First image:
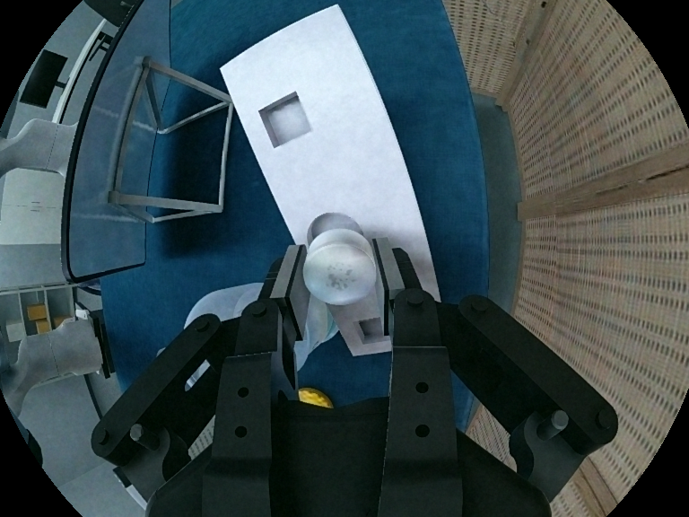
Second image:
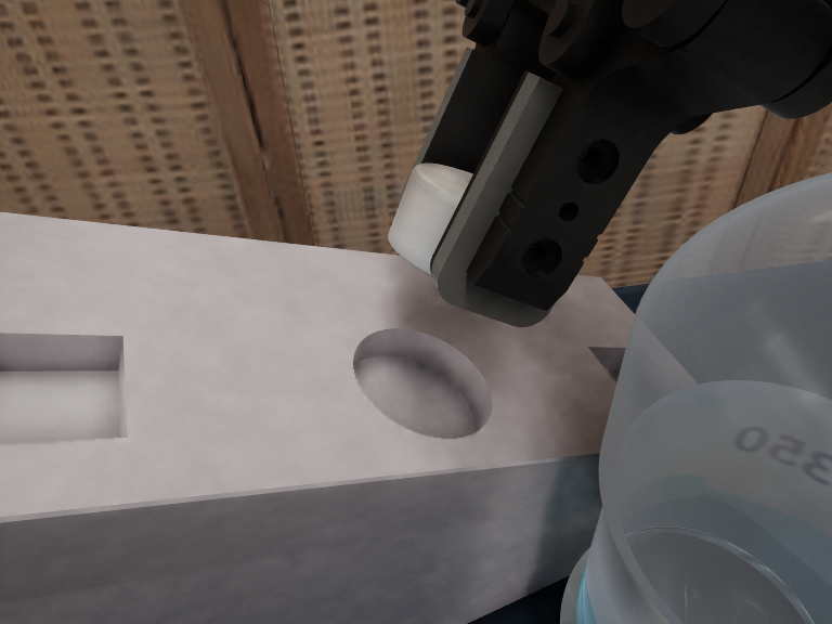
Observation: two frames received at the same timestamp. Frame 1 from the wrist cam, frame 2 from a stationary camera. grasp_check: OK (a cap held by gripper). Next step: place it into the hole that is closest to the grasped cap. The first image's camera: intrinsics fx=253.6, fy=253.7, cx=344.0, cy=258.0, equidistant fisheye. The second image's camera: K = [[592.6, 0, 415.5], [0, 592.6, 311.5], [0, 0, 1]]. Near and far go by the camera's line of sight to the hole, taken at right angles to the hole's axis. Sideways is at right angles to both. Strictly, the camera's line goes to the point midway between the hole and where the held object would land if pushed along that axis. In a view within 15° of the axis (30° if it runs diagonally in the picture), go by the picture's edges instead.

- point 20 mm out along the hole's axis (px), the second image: (462, 309)
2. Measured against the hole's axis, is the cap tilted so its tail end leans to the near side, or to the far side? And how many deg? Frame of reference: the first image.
4 deg to the near side
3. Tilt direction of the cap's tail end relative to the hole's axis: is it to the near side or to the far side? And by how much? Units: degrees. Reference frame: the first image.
4 deg to the near side
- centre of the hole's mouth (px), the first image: (335, 240)
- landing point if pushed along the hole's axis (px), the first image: (349, 236)
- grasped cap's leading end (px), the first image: (340, 259)
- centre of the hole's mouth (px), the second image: (424, 378)
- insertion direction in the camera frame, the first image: [0.17, -0.47, 0.86]
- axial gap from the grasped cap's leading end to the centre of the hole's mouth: 26 mm
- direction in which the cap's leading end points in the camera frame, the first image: [0.01, -0.48, 0.88]
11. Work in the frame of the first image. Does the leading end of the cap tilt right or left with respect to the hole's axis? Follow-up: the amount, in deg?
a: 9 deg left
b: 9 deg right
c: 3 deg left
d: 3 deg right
a
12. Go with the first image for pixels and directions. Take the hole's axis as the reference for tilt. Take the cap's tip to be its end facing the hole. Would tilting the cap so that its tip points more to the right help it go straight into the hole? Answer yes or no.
yes
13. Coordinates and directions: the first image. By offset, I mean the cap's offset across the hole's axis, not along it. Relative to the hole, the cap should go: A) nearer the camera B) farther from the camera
B
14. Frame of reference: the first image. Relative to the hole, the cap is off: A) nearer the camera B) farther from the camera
A
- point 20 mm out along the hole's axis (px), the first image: (326, 257)
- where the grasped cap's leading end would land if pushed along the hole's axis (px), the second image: (411, 351)
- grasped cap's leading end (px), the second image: (457, 261)
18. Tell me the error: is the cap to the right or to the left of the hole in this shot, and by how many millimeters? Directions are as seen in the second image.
To the left, 5 millimeters
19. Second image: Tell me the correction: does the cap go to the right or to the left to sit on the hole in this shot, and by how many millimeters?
To the right, 5 millimeters
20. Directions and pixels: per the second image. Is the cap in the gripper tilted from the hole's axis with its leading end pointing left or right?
right
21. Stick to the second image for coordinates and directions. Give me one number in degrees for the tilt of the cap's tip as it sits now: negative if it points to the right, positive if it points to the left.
-3°
